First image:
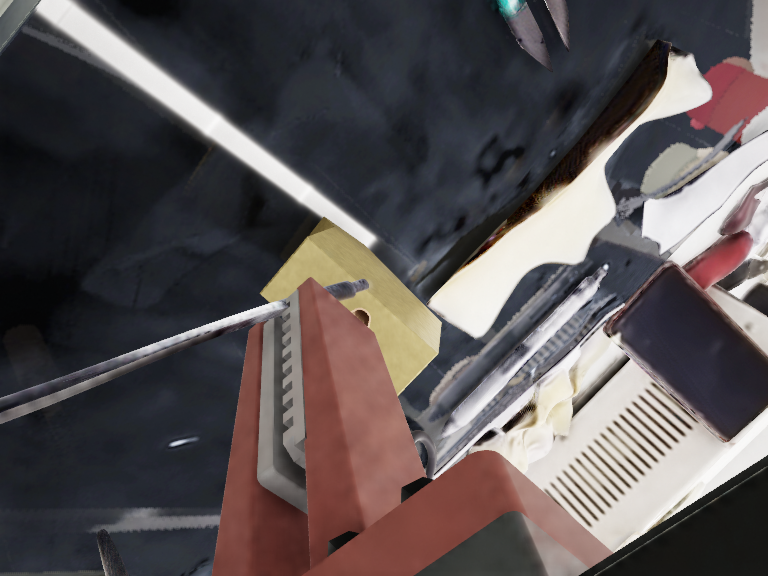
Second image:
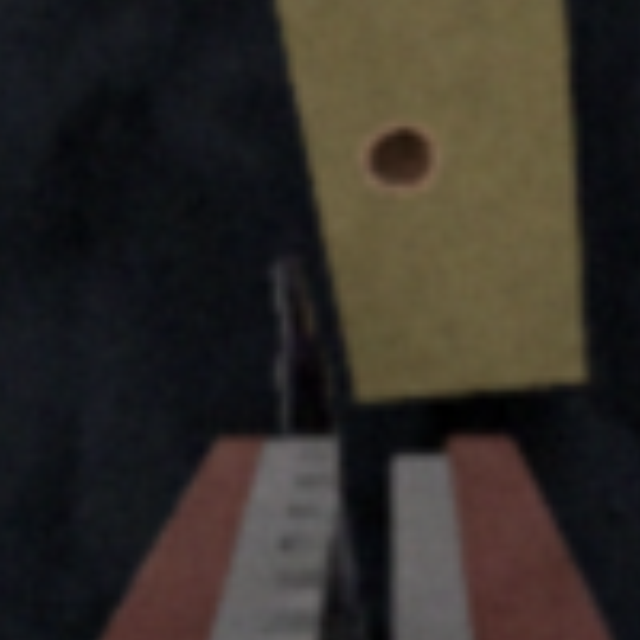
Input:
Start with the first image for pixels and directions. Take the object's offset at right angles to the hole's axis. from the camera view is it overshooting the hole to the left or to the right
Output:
to the right

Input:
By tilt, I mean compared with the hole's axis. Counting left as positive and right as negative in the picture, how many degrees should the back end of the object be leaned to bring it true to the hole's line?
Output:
-14.8°

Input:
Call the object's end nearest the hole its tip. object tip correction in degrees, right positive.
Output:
-14.8

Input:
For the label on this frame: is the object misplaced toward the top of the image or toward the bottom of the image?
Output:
Top

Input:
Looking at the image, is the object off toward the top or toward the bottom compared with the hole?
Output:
It's off toward the top of the image.

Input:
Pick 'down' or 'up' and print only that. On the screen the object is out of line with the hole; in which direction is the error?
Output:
up
